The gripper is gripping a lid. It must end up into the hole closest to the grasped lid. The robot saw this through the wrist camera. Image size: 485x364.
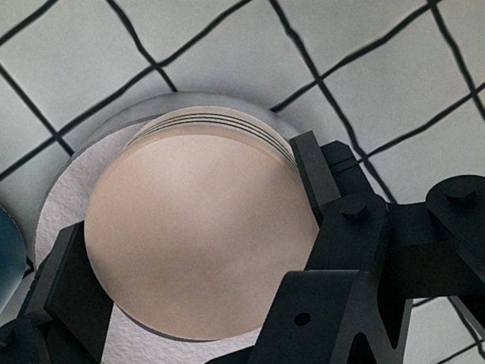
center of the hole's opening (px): x=195, y=268
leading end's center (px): x=209, y=206
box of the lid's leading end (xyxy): [109, 105, 309, 293]
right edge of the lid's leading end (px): x=308, y=215
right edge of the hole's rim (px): x=286, y=274
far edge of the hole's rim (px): x=189, y=342
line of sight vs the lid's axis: 22°
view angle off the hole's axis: 32°
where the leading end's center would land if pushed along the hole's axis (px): x=210, y=188
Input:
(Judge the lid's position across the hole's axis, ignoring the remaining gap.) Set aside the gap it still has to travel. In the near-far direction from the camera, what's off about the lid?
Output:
It's too near the camera.
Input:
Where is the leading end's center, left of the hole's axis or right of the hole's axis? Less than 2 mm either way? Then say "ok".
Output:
right
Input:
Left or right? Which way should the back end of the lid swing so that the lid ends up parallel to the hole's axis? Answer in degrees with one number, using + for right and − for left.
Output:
3
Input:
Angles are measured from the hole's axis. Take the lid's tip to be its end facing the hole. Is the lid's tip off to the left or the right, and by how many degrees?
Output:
The right, 3°
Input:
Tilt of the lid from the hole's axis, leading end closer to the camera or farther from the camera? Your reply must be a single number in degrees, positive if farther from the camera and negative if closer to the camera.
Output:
3
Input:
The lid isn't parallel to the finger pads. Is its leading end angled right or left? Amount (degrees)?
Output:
0°
